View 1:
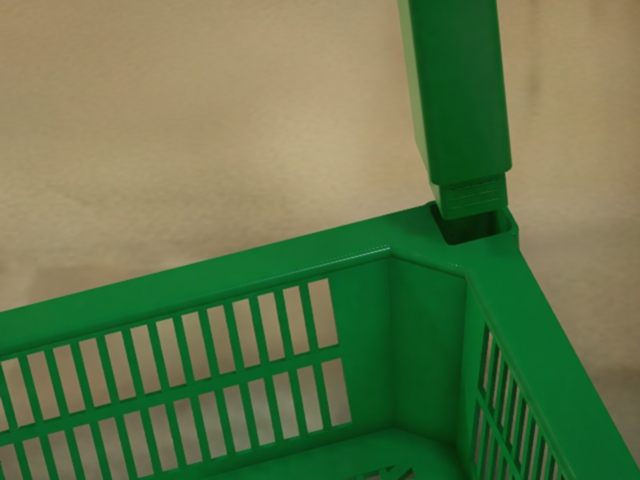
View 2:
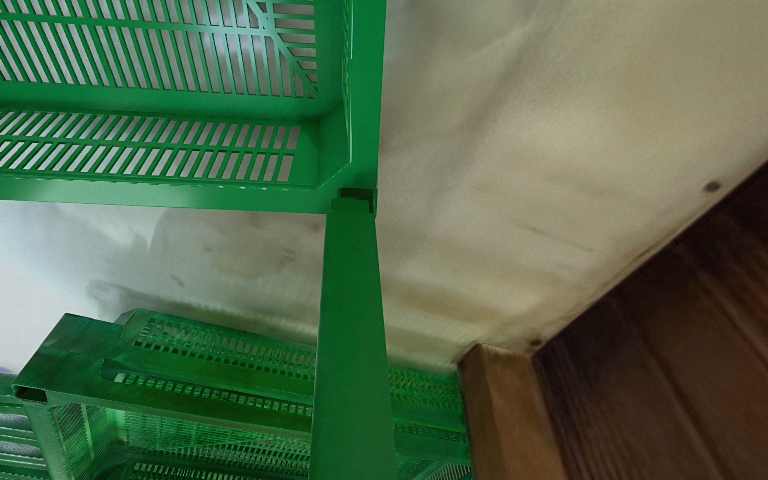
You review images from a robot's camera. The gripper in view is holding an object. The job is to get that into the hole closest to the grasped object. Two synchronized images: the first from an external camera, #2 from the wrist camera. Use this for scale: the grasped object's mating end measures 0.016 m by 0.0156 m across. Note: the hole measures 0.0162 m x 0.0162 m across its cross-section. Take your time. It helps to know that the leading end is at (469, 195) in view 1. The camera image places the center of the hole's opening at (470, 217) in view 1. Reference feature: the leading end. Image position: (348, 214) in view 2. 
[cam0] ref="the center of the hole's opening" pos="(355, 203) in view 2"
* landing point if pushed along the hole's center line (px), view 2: (349, 202)
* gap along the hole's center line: 8.8 mm

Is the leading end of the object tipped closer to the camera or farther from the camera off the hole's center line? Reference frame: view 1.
closer

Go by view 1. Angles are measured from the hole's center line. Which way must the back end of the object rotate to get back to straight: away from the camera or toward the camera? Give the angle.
Toward the camera, 3°
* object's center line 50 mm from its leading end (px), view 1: (448, 10)
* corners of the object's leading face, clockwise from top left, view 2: (331, 197), (368, 200), (364, 229), (329, 227)

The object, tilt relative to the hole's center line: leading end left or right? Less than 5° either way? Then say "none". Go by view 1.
none

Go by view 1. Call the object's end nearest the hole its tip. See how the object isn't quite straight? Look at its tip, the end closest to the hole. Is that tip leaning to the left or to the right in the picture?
Right

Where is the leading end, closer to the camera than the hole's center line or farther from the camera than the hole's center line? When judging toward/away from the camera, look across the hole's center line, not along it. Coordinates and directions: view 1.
closer

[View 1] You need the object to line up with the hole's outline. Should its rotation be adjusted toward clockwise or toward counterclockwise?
It should be adjusted toward counterclockwise.

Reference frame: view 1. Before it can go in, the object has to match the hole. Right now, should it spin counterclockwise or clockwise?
counterclockwise
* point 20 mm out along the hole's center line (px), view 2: (353, 232)
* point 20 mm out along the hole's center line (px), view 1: (465, 150)
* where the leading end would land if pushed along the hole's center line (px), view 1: (471, 225)
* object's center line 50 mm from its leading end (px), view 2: (348, 303)
